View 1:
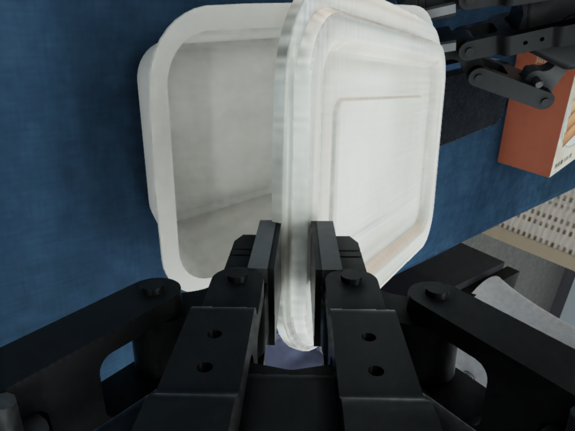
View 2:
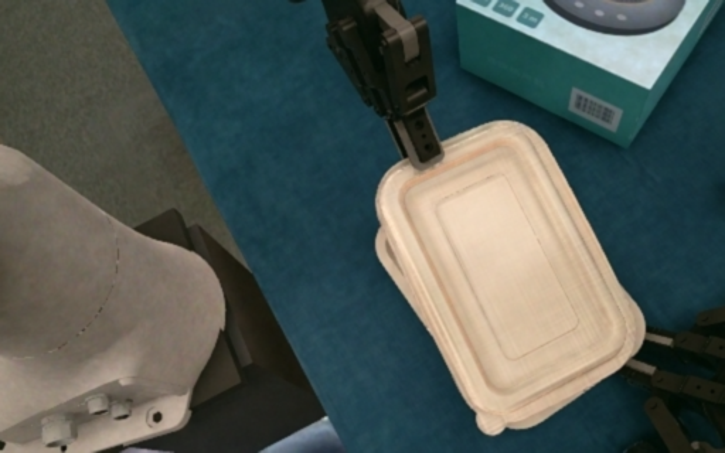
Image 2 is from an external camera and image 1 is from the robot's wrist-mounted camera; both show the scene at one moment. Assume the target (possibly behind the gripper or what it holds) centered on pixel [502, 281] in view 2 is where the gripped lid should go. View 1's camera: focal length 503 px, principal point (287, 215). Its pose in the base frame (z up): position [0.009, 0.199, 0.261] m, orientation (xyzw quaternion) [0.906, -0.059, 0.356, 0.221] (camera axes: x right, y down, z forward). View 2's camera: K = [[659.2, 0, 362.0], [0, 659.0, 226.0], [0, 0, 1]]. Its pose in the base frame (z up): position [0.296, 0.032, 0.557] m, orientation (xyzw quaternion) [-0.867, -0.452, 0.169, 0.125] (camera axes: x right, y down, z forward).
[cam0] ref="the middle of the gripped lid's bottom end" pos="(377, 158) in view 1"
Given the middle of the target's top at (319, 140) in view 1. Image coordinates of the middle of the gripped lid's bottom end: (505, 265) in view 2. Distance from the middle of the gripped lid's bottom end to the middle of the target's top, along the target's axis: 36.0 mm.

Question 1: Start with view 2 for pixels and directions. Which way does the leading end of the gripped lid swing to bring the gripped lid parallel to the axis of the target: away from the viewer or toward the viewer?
toward
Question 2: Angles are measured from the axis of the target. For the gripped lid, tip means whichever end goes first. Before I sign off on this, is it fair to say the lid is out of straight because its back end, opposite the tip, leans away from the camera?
No
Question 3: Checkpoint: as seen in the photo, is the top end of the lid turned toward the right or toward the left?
right
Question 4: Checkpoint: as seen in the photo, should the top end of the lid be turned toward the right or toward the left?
left
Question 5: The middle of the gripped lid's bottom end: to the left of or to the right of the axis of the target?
right
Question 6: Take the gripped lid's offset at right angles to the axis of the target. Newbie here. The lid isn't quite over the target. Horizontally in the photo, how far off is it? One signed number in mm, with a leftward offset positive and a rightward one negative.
-1.3 mm
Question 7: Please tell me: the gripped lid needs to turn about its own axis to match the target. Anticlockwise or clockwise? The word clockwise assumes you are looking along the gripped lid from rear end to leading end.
anticlockwise
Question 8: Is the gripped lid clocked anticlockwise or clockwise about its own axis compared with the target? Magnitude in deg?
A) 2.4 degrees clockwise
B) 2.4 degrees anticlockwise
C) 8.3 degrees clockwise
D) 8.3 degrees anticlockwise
C
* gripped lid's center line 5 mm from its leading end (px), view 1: (388, 159)
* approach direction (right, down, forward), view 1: [-0.67, -0.36, 0.65]
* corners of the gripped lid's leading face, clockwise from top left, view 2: (357, 179), (526, 106), (653, 352), (482, 441)
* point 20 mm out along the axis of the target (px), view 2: (502, 272)
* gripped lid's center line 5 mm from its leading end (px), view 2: (507, 264)
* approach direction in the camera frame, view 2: [0.18, 0.37, 0.91]
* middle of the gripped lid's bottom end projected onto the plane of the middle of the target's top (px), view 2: (504, 281)
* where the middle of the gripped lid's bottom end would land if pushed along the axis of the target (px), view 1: (321, 138)
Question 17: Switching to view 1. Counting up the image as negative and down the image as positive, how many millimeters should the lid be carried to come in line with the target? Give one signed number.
+1.2 mm
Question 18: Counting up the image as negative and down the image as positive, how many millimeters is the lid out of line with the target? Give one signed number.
-1.2 mm
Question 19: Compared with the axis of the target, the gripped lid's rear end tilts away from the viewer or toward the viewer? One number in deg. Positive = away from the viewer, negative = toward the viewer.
+14.2
